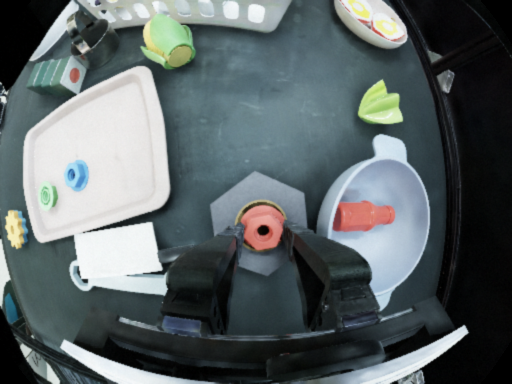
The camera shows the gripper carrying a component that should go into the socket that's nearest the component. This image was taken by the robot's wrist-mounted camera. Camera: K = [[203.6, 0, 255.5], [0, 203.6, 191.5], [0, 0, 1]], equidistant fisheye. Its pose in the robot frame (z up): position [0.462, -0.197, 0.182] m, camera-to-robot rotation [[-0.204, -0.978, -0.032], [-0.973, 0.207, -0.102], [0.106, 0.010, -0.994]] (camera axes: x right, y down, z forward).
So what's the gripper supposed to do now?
Swing the component's back end 6 deg right and 9 deg up in the image, pivoting on its leading end. Then guide it straight in.
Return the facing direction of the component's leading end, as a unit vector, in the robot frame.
[0.13, -0.14, -0.98]
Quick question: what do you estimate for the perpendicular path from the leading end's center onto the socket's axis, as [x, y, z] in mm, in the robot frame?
[-0.1, 0.3, 0.0]
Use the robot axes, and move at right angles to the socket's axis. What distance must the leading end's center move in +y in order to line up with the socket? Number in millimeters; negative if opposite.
0
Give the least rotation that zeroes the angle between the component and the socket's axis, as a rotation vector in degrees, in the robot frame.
[8, 7, 0]
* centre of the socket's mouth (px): [261, 226]
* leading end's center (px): [262, 227]
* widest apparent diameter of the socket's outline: 49 px
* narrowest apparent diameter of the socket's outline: 47 px
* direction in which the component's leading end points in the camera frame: [0.01, -0.16, 0.99]
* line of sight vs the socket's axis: 13 deg
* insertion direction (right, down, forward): [-0.11, -0.01, 0.99]
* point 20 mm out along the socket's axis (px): [265, 231]
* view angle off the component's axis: 19 deg
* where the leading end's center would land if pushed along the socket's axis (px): [261, 226]
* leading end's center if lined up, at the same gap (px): [262, 227]
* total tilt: 11 deg
